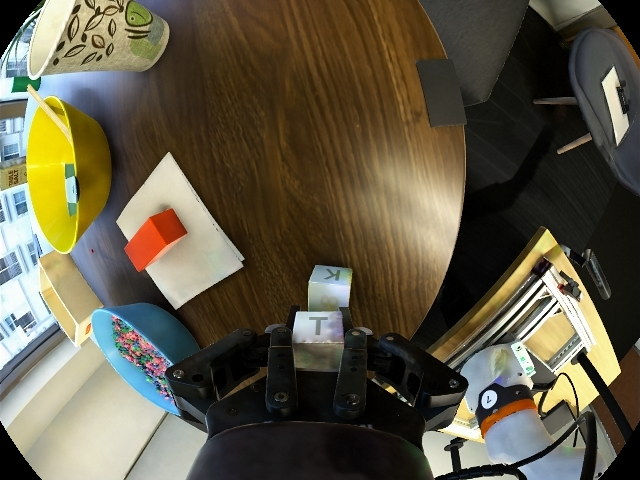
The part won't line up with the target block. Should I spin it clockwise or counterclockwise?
Spin it 3° clockwise.
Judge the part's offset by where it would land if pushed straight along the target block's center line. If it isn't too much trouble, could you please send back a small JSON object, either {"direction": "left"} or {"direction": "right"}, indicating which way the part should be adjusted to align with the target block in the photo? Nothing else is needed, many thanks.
{"direction": "right"}
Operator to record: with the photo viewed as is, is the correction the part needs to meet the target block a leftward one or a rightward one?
Rightward
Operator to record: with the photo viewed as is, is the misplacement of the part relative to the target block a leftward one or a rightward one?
Leftward
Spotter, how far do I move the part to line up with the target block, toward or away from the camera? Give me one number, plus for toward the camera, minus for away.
+9.7 mm
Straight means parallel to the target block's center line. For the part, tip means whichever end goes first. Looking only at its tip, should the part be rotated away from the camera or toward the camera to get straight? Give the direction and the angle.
Toward the camera, 3°
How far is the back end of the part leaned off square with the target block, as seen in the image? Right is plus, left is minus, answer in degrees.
8°
